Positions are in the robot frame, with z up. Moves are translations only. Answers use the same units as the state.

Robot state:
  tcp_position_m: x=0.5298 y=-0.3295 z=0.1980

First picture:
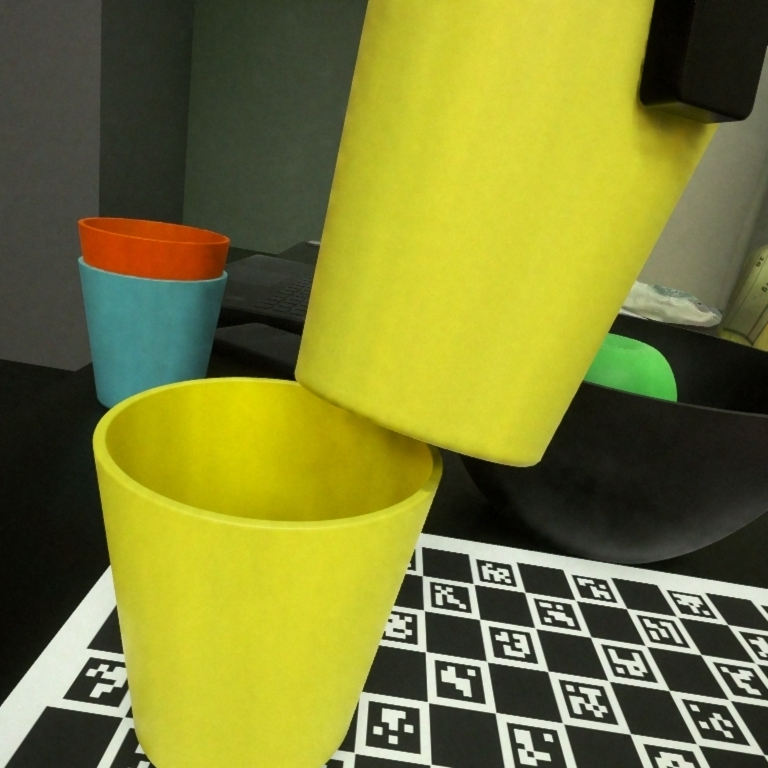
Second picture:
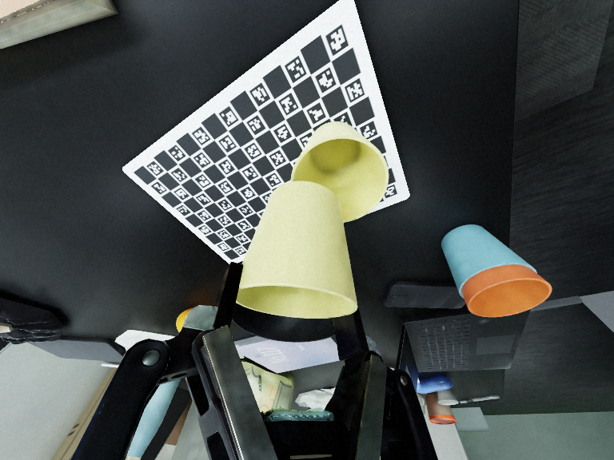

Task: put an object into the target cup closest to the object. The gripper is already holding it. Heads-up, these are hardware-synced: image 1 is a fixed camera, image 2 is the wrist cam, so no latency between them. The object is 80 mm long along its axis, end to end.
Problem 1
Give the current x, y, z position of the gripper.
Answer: x=0.5298 y=-0.3295 z=0.1980
